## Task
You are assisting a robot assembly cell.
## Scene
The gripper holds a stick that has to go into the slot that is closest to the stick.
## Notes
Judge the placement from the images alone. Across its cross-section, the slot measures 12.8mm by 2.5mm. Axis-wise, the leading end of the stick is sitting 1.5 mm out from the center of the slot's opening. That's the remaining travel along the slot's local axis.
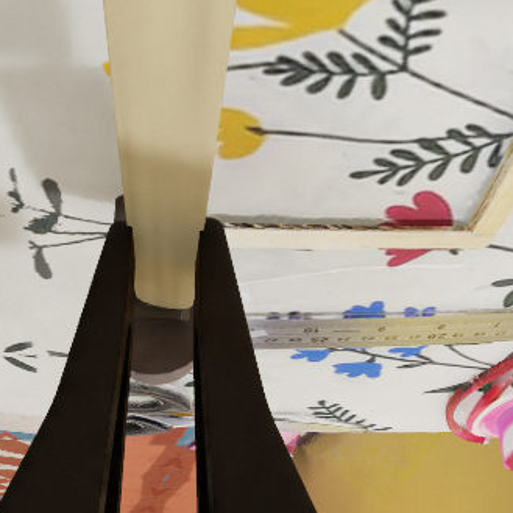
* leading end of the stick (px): (164, 303)
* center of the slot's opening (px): (153, 312)
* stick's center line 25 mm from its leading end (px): (164, 267)
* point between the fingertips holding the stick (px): (166, 230)
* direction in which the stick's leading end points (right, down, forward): [-0.05, 0.43, 0.90]
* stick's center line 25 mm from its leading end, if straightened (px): (164, 282)
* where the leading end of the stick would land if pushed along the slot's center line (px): (164, 304)
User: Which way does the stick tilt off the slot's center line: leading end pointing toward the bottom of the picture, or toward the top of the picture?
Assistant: down
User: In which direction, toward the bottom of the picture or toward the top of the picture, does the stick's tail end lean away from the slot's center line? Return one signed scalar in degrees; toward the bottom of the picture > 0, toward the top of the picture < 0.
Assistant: -7
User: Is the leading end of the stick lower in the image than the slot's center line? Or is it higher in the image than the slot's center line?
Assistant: higher
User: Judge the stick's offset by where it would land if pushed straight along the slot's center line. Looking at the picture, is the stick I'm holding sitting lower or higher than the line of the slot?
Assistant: higher
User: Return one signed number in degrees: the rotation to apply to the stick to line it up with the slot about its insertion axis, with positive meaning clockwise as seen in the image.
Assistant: -8
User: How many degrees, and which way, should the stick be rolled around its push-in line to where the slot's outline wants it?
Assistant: 8° counterclockwise.
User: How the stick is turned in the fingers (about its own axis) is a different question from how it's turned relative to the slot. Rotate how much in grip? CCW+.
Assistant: +8°
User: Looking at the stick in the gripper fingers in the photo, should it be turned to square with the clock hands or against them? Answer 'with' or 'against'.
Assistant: against
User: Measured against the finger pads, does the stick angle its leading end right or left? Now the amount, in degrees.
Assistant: 0°
